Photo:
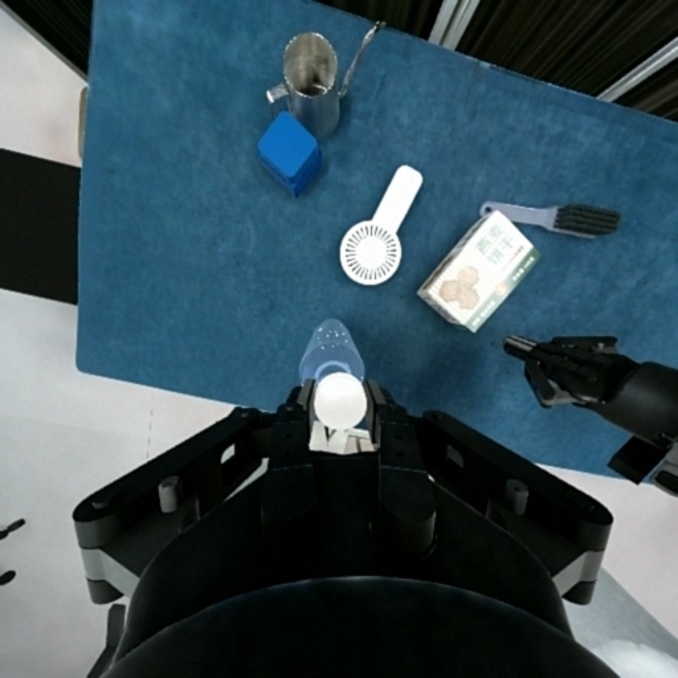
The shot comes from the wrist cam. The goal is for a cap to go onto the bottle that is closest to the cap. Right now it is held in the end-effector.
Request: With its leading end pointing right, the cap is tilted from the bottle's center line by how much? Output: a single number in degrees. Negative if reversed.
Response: 0

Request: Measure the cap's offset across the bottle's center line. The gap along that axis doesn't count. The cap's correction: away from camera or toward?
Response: Away from the camera.

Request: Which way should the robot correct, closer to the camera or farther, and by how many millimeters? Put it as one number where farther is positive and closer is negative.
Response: +5 mm
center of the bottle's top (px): (333, 380)
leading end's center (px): (340, 396)
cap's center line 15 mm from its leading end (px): (340, 405)
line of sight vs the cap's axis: 19°
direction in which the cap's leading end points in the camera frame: [-0.02, -0.09, 1.00]
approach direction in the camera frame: [-0.03, -0.19, 0.98]

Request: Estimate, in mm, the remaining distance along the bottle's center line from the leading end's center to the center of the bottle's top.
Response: Hard to tell at this size: roughly 39 to 60 mm. A closer look would settle it.
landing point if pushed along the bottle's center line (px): (338, 374)
